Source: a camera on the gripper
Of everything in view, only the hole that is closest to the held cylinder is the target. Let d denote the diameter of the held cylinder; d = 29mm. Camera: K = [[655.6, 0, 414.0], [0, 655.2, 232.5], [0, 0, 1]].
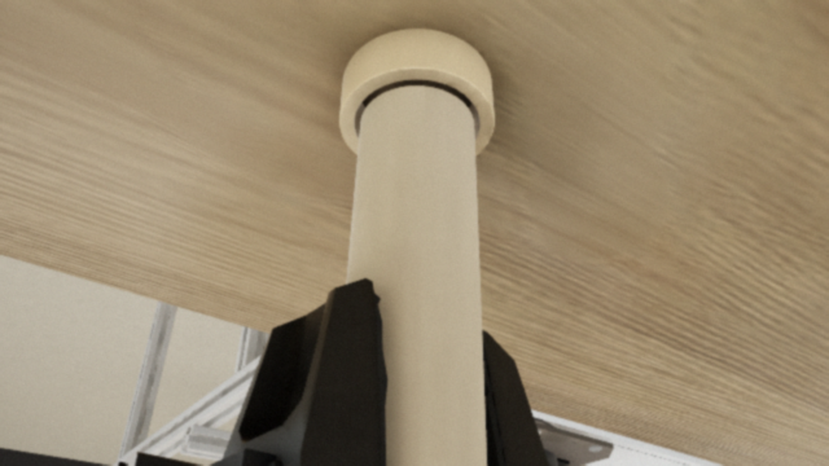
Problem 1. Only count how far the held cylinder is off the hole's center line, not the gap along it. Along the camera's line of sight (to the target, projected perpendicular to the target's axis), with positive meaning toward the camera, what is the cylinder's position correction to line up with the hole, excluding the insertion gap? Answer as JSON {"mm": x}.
{"mm": -4}

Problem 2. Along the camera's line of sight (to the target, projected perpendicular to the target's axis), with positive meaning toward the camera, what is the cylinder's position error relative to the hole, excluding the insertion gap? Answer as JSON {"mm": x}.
{"mm": 4}
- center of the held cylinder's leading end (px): (417, 126)
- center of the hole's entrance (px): (416, 127)
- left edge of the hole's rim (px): (354, 126)
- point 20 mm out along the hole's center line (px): (416, 187)
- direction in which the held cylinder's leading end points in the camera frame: [0.02, -0.83, 0.56]

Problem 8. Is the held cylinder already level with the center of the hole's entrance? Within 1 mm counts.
no
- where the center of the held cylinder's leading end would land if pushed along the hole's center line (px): (417, 117)
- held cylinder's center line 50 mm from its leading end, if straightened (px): (416, 299)
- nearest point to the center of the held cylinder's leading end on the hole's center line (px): (416, 136)
